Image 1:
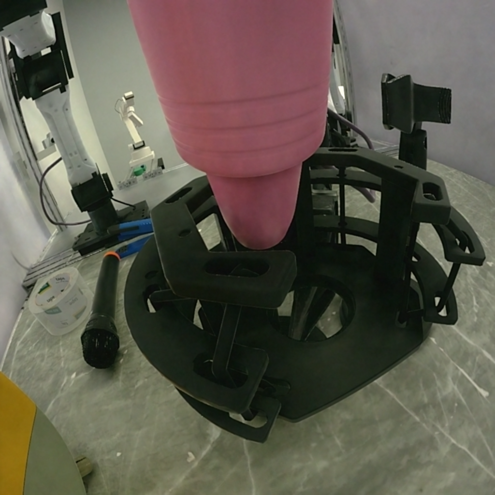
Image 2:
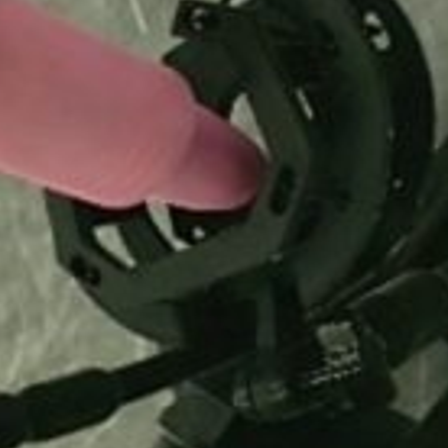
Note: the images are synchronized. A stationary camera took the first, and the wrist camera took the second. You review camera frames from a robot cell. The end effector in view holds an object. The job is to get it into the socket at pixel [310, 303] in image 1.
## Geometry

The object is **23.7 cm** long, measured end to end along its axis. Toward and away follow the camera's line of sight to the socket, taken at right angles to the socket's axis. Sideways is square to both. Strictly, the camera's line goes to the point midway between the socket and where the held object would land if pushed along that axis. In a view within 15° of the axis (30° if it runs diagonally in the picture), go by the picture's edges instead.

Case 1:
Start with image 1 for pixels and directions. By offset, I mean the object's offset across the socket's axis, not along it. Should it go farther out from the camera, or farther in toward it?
Farther in toward the camera, 8.3 mm.
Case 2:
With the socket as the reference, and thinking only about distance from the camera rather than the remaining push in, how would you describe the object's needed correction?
Closer to the camera
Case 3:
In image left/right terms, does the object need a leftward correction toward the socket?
No
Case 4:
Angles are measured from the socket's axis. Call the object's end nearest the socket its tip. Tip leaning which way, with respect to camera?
Away from the camera.
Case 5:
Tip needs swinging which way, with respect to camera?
Toward the camera.
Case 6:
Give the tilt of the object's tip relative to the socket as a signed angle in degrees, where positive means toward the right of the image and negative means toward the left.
-5°
